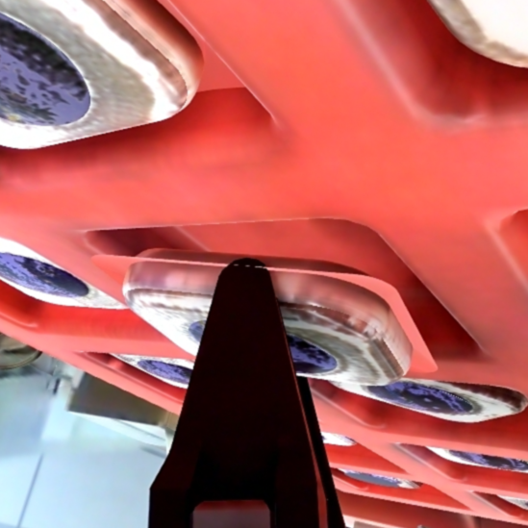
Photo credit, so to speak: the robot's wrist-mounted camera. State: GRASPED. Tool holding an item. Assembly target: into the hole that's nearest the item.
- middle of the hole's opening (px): [283, 298]
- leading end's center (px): [274, 294]
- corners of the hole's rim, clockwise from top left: [63, 233], [362, 218], [495, 361], [238, 343]
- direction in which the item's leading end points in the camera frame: [0.25, -0.88, 0.40]
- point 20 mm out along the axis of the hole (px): [258, 407]

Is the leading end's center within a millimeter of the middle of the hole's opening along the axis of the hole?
yes
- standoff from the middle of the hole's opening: 1 mm
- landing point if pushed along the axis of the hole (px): [275, 290]

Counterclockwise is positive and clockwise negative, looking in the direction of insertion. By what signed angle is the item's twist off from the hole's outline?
-11°

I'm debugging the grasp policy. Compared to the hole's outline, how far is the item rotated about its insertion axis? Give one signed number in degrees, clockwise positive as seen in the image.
11°

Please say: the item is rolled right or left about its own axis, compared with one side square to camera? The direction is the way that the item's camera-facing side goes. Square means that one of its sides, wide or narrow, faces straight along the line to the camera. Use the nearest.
left

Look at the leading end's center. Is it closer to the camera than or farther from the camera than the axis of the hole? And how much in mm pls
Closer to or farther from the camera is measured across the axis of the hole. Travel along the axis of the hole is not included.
closer, 4 mm

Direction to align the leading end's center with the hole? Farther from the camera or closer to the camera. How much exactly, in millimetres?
farther, 4 mm
